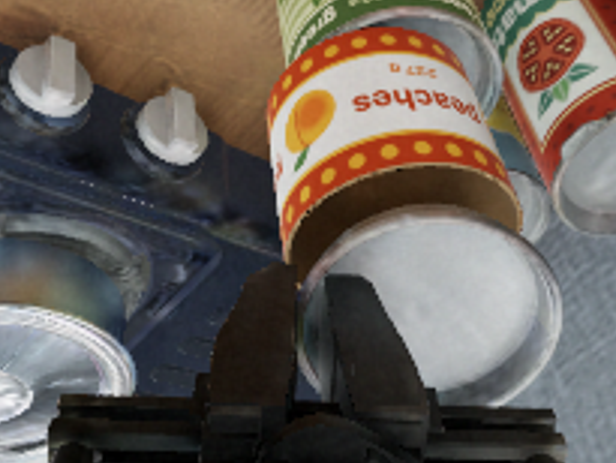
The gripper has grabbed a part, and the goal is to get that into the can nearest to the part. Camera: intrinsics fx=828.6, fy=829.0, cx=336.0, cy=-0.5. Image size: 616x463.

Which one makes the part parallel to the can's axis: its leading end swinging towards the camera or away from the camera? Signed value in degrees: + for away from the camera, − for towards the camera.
-16

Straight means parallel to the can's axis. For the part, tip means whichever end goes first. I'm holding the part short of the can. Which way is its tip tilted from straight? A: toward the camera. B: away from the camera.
B

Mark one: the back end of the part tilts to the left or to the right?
left

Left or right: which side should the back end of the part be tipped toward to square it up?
Right

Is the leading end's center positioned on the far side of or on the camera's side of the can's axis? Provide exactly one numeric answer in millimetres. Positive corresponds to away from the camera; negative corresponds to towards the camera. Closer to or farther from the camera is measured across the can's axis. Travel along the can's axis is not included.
1

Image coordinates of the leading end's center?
(422, 301)

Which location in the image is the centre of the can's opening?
(404, 243)

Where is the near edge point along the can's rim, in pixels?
(385, 169)

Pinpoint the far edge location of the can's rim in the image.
(421, 305)

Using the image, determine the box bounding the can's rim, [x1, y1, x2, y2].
[289, 164, 518, 310]

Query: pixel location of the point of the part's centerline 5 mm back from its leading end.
(426, 316)

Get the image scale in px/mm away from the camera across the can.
2.2

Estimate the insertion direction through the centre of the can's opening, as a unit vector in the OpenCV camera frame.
[-0.15, -0.60, 0.78]

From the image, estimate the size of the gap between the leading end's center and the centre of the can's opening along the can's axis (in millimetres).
18 mm

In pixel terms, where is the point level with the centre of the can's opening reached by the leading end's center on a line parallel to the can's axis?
(407, 243)

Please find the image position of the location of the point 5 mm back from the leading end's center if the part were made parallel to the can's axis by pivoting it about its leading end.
(427, 319)
